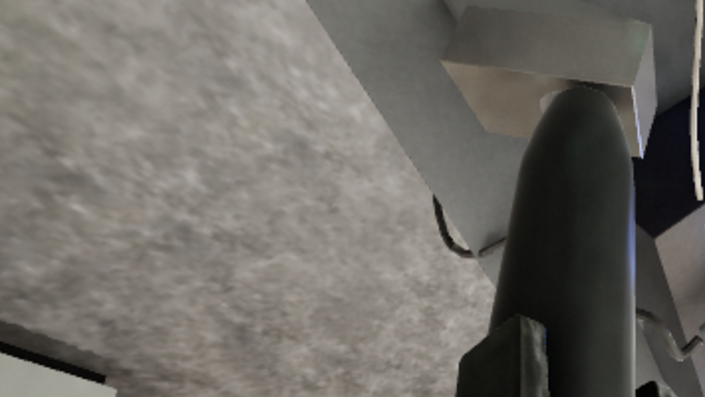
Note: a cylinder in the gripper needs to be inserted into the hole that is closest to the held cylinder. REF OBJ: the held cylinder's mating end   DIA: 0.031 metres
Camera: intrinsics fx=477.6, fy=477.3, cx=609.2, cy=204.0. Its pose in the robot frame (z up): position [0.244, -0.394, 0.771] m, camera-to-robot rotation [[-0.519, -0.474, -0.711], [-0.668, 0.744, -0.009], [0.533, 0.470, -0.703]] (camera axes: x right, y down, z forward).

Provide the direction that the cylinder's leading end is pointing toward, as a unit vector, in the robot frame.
[-0.04, -0.63, -0.78]
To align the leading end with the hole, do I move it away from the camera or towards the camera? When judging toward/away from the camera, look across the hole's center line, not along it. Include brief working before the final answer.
Leading end at (582, 110), hole at (579, 116)
Gap along the axis ≈ 4.7 mm
Pushed straight in, it lands at (586, 100)
Its miss has a component of 17.6 px towards the camera
Scale that way ≈ 1.36 px/mm
Offset = 17.6 / 1.36 = 12.9 mm
Answer: Away
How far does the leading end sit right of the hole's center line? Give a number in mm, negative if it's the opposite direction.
0.2
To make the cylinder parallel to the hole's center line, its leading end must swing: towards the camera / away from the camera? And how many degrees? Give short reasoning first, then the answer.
If it were straight, the cylinder would be seen about 58° from end-on
It's seen about 43° from end-on
Its tail end leans 58 - 43 = 15° towards the camera, so its leading end points away from the camera
Answer: 15° towards
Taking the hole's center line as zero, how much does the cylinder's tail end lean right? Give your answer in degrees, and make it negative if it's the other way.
10
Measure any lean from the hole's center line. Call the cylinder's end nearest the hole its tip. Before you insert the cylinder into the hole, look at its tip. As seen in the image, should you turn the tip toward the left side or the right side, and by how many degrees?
The right side, 10 degrees
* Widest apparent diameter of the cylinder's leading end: 66 px
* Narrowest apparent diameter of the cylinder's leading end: 49 px
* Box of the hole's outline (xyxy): [540, 90, 620, 139]
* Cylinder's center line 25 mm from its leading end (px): (578, 160)
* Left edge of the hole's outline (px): (540, 102)
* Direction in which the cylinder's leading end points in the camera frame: [0.03, -0.81, 0.58]
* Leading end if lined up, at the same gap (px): (576, 126)
